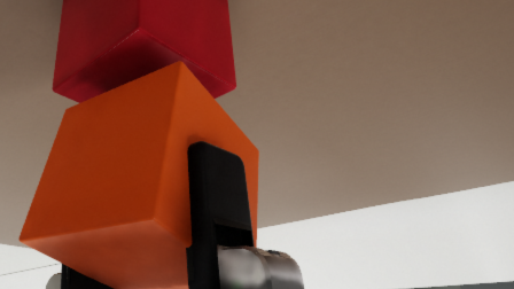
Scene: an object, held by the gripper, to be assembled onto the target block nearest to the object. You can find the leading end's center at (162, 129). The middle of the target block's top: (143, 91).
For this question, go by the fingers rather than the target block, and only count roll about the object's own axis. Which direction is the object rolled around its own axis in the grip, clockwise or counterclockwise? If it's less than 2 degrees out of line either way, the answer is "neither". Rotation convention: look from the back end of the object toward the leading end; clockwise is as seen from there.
clockwise

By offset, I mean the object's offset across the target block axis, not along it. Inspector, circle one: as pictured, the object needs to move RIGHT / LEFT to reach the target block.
Left

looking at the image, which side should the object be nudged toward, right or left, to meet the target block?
left

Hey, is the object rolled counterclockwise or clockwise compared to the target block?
clockwise

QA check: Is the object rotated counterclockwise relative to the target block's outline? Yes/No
No

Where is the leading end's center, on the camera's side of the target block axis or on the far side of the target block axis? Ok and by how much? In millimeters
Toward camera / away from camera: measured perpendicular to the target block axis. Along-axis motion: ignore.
1.1 mm to the far side

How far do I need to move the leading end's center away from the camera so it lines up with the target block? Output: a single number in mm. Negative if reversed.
-1.1

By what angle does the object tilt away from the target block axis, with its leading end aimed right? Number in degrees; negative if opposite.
9

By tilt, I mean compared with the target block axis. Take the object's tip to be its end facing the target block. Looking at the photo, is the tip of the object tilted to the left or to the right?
To the right.

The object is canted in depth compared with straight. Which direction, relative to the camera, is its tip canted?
Away from the camera
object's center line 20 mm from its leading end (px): (153, 178)
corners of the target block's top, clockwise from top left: (49, 92), (138, 26), (239, 89), (146, 133)
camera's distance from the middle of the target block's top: 15.4 cm
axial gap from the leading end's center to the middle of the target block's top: 15.0 mm
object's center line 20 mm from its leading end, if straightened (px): (163, 183)
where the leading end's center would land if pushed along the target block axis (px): (161, 92)
